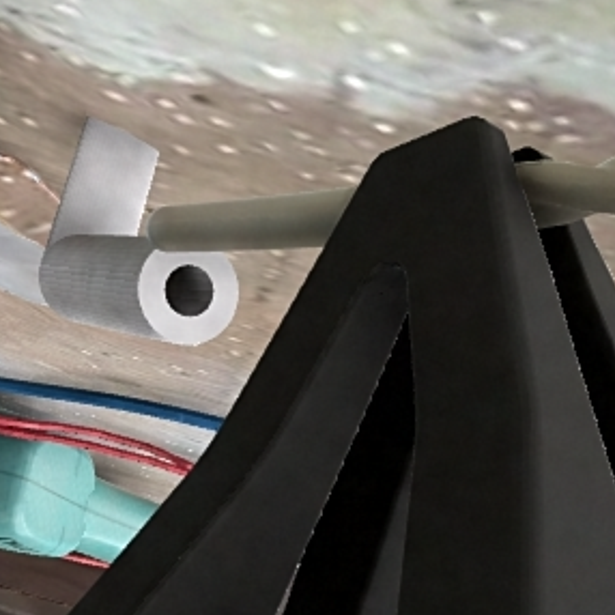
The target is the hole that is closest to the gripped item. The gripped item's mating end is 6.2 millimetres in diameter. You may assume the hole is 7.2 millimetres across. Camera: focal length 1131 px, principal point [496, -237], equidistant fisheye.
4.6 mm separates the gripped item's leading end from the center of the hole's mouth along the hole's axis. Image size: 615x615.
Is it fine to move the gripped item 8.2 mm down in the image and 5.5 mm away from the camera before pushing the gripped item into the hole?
No. Swing the gripped item's rear end 5.5° toward the camera, pivoting on its leading end. Then make that move, and slide it straight in.
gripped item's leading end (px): [166, 229]
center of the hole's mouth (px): [189, 290]
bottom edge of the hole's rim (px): [189, 317]
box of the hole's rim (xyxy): [164, 264, 213, 317]
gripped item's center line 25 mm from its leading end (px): [275, 222]
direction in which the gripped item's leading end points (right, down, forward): [-0.71, 0.35, 0.61]
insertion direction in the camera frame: [-0.64, 0.35, 0.68]
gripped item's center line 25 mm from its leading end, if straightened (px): [256, 227]
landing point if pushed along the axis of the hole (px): [152, 229]
